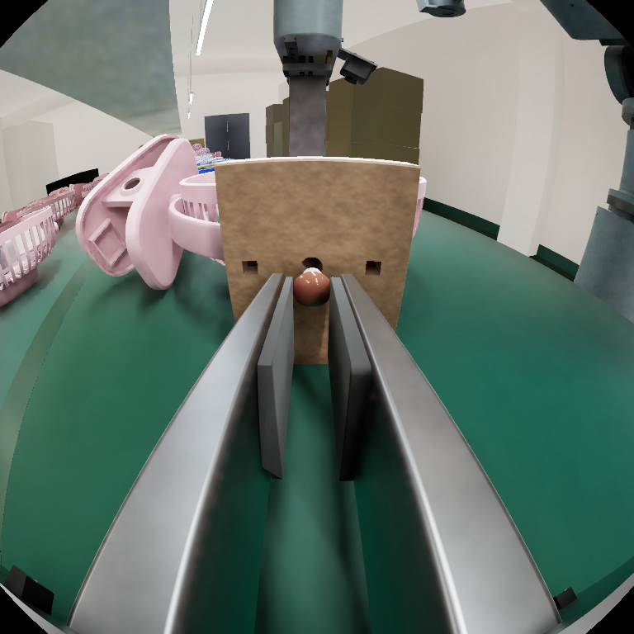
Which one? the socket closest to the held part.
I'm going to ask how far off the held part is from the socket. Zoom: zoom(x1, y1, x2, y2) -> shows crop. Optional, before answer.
zoom(270, 240, 370, 340)
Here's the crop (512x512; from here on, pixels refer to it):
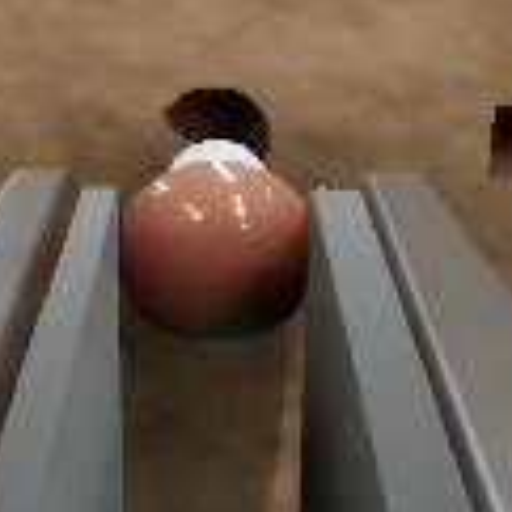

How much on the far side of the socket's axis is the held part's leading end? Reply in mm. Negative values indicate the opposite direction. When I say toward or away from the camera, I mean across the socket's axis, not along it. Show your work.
Leading end at (217, 186), socket at (213, 138)
Gap along the axis ≈ 4.3 mm
Pushed straight in, it lands at (217, 159)
Its miss has a component of 20.1 px to the far side
Scale that way ≈ 13.22 px/mm
Offset = 20.1 / 13.22 = 1.5 mm
Answer: 1.5

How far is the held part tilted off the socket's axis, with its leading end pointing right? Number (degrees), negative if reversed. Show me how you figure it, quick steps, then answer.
Leading end at (217, 186)
10 mm back along its center line: (216, 260)
If it were straight, that would be at (216, 260)
The difference has a component of 0.5 px right
At about 16.64 px/mm, that's 0.5 / 16.64 = 0.0 mm
Its tail end leans asin(0.0 / 10) = 0° that way
Answer: 0
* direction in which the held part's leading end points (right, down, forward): [-0.01, -0.57, 0.82]
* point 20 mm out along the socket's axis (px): (210, 286)
